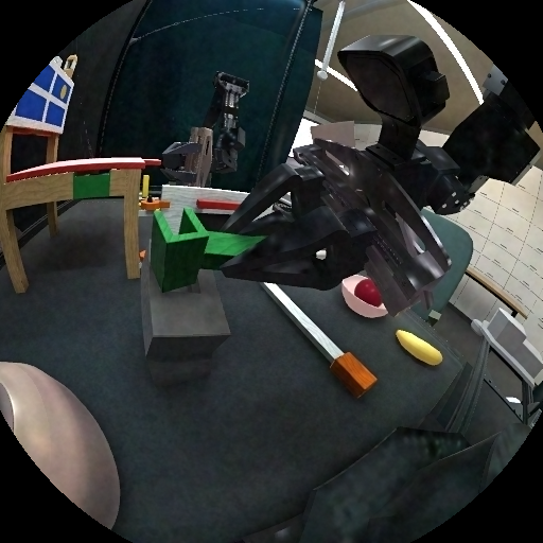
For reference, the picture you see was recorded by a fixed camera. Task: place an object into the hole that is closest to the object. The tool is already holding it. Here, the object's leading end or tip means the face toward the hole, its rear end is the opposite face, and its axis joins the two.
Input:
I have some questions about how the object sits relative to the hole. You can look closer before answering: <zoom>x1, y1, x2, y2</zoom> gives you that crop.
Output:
<zoom>90, 190, 240, 340</zoom>
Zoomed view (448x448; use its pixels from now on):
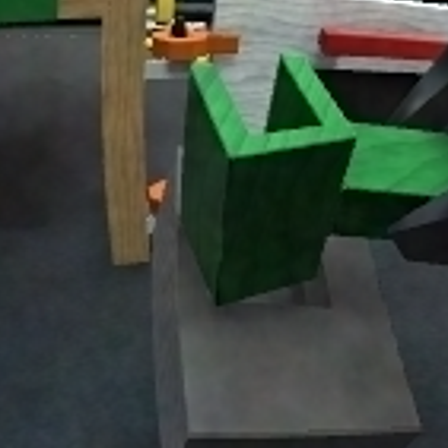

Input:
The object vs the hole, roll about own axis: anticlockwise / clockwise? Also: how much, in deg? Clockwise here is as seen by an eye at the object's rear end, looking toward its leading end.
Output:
Anticlockwise, 16 degrees

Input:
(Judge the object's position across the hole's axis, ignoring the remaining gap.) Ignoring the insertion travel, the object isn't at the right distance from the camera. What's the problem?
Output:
It's too close to the camera.

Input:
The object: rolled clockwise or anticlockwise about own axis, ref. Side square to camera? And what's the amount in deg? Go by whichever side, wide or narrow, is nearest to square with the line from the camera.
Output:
Anticlockwise, 27 degrees

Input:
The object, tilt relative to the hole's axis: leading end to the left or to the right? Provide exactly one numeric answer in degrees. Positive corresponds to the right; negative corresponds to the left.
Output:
+10

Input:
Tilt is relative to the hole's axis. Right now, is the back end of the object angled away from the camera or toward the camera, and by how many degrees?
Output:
Toward the camera, 4 degrees

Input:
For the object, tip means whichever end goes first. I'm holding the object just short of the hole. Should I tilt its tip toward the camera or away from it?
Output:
Toward the camera.

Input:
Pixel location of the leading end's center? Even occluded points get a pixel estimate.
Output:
x=243, y=242

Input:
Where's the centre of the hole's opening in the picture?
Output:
x=263, y=242

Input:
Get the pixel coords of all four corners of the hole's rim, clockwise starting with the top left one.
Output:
x=202, y=180, x=310, y=198, x=332, y=308, x=207, y=298

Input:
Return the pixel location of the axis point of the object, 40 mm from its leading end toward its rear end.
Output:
x=267, y=94

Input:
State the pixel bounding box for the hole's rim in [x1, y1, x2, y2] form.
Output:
[202, 180, 332, 308]

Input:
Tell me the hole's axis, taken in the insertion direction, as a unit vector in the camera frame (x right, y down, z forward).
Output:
[-0.57, 0.63, 0.52]

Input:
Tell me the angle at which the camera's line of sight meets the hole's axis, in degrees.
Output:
44 degrees

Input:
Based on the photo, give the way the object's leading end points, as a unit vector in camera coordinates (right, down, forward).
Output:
[-0.42, 0.64, 0.64]

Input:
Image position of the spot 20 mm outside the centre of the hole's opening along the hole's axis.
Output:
x=292, y=182

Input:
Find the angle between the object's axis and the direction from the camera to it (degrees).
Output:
41 degrees

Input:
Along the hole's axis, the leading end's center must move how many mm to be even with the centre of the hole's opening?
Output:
4 mm

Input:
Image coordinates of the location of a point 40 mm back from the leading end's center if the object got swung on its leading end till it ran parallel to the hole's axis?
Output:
x=308, y=100

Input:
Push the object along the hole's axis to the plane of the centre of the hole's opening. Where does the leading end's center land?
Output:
x=238, y=254

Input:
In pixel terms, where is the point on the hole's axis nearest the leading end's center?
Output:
x=268, y=231
